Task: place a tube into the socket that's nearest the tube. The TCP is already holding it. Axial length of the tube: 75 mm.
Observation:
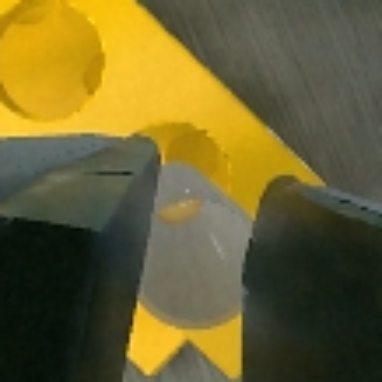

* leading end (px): (175,192)
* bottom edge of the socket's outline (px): (171,240)
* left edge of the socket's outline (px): (112,181)
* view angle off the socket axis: 7°
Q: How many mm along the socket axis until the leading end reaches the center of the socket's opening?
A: Hard to tell from nearly end-on: probably 0 to 6 mm. A look from the side would help.
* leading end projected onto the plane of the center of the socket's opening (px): (176,191)
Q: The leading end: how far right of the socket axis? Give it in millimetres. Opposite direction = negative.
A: 0.9
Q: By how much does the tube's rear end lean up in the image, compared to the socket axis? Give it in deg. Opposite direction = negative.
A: 1
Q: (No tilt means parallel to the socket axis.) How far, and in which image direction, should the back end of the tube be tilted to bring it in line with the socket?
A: 5° to the left
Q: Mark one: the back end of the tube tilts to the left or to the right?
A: right
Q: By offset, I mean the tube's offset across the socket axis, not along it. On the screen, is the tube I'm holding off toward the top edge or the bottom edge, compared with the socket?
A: bottom
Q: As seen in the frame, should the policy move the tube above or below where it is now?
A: Above
